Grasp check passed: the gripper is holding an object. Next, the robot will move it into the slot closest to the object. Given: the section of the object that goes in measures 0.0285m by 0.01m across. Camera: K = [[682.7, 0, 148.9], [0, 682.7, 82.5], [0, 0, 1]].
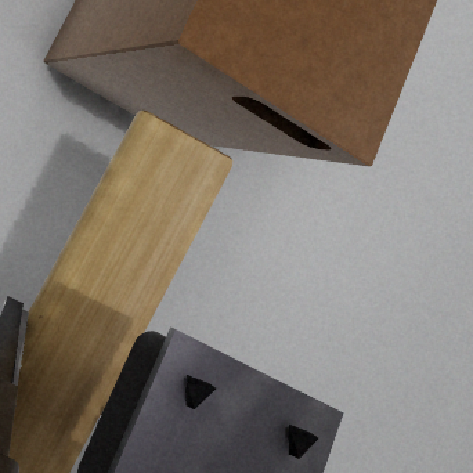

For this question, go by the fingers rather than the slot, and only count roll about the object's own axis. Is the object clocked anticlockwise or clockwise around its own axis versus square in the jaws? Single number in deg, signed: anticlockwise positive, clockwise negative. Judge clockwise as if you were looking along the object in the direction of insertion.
0

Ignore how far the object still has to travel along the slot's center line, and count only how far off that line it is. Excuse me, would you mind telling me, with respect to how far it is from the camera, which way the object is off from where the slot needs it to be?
Too near the camera

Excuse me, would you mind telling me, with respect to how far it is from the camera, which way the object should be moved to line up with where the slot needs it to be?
Farther from the camera

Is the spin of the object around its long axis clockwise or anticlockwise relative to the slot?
anticlockwise

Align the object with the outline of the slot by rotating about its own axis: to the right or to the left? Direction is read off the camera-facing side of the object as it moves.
right

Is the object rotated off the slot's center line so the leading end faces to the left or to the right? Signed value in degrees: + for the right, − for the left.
4

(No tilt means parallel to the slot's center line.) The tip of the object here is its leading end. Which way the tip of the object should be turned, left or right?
It should be turned to the left.

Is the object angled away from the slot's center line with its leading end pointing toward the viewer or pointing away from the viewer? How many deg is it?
8° toward

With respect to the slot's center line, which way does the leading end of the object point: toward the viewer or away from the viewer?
toward
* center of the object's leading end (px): x=187, y=133
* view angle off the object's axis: 88°
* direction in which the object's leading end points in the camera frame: [0.48, -0.87, 0.08]
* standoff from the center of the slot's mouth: 13.4 mm
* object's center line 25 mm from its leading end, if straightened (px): x=146, y=222
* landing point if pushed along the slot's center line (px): x=208, y=88
